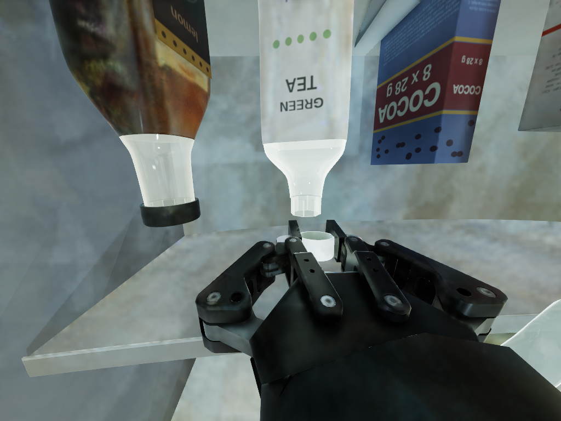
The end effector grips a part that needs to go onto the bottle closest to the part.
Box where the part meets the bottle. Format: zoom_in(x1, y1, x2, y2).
zoom_in(270, 180, 370, 280)
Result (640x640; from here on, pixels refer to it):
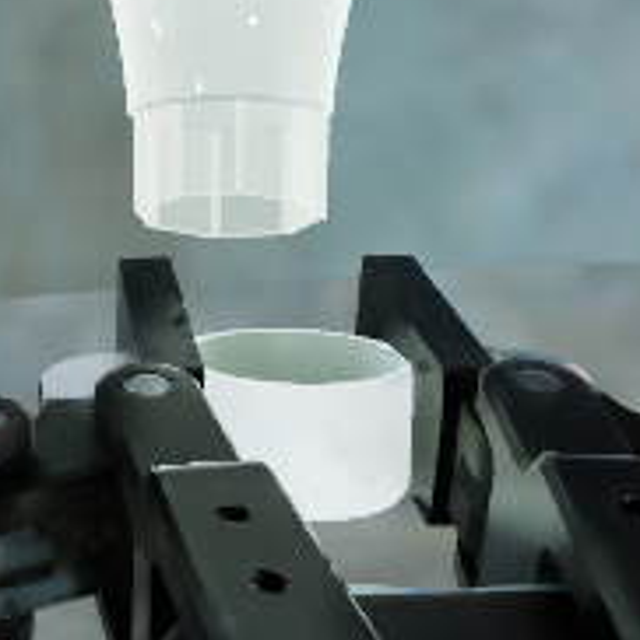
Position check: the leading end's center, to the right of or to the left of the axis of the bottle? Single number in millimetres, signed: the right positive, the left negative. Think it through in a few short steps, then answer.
Leading end at (291, 355), bottle at (227, 213)
Gap along the axis ≈ 17.6 mm
Pushed straight on, it lands at (295, 224)
Its miss has a component of 67.7 px to the right
Scale that way ≈ 7.86 px/mm
Offset = 67.7 / 7.86 = 8.6 mm
Answer: 8.6
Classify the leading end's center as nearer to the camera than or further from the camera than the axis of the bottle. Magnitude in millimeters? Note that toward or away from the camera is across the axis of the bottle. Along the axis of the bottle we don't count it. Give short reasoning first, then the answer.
Leading end at (291, 355), bottle at (227, 213)
Gap along the axis ≈ 17.6 mm
Pushed straight on, it lands at (295, 224)
Its miss has a component of 10.1 px nearer to the camera
Scale that way ≈ 1.96 px/mm
Offset = 10.1 / 1.96 = 5.2 mm
Answer: Nearer, 5.2 mm
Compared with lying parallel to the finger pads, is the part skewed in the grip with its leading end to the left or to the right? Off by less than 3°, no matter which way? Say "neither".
neither
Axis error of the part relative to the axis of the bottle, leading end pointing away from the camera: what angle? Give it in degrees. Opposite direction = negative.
7
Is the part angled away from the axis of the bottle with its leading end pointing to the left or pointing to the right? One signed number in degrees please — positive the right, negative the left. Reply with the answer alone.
0
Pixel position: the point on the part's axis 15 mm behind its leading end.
(289, 466)
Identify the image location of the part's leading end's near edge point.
(294, 387)
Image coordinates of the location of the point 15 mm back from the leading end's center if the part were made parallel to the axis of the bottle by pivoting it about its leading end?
(289, 460)
